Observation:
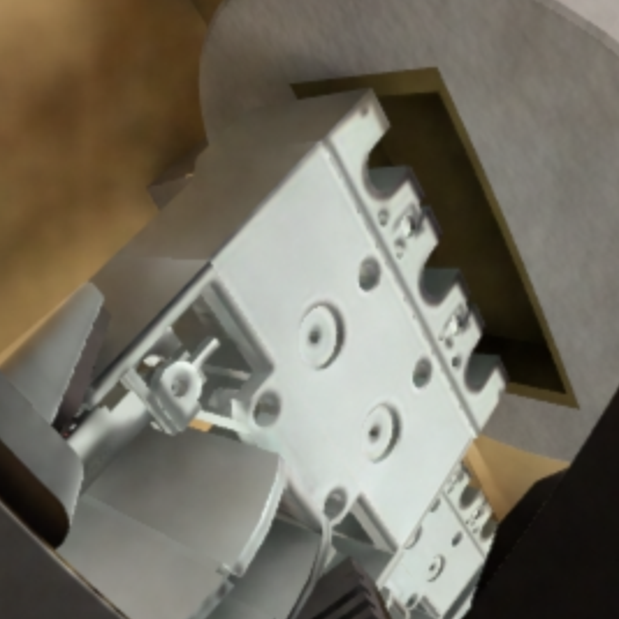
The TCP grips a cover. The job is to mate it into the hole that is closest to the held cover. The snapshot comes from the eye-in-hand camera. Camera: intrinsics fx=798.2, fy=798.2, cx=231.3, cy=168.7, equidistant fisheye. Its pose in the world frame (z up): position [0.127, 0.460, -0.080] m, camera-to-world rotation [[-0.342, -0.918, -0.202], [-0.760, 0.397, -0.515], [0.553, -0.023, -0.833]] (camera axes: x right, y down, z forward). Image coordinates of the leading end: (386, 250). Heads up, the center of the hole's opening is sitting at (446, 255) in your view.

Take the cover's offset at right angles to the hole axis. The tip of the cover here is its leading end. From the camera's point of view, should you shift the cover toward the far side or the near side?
The near side
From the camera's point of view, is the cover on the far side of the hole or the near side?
The far side
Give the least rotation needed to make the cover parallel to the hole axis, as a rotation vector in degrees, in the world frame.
[-6, -1, 0]
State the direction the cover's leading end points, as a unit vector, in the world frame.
[0.23, -0.97, -0.11]
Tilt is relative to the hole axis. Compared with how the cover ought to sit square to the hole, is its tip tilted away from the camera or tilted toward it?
Away from the camera
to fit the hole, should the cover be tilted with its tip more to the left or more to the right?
right
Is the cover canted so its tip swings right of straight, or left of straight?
Left
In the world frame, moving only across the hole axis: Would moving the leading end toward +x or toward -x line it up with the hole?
-x
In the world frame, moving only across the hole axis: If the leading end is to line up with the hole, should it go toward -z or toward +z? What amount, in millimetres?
11.1 mm +z
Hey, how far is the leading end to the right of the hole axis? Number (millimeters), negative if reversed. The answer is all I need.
-10.1
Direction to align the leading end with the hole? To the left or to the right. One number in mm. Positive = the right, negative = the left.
10.1
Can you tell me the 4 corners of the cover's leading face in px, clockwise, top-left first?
(248, 108), (371, 87), (509, 380), (394, 366)
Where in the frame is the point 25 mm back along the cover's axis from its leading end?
(321, 335)
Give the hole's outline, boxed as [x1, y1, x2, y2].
[306, 91, 567, 394]
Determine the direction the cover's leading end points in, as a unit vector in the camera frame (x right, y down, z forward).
[0.60, -0.59, 0.54]
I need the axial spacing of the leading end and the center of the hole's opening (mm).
4.4
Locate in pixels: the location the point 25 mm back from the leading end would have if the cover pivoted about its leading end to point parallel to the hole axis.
(312, 334)
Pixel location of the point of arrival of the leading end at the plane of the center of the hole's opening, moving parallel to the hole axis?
(398, 237)
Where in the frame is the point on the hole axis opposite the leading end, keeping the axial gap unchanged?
(434, 270)
